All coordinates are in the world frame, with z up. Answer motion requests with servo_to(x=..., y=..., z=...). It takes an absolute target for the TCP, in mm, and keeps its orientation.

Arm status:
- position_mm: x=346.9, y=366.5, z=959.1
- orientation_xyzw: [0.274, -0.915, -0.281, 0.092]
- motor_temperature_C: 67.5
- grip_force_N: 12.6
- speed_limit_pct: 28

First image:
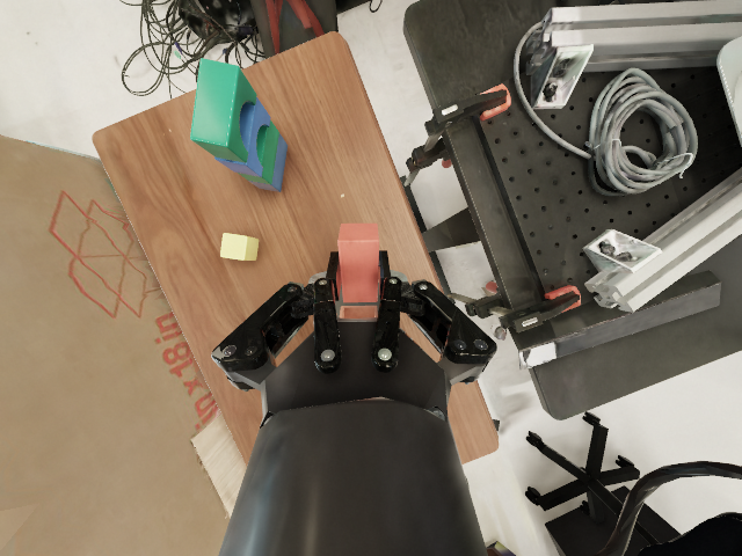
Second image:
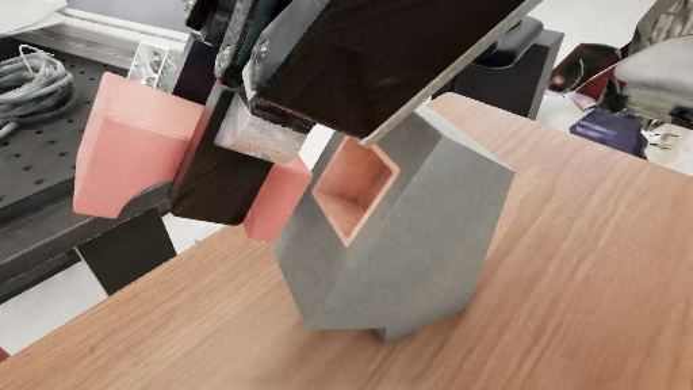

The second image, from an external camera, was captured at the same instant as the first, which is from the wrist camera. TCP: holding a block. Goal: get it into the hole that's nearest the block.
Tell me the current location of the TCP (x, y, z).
x=346.9, y=366.5, z=959.1
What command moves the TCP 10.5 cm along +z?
servo_to(x=346.9, y=366.5, z=1064.1)
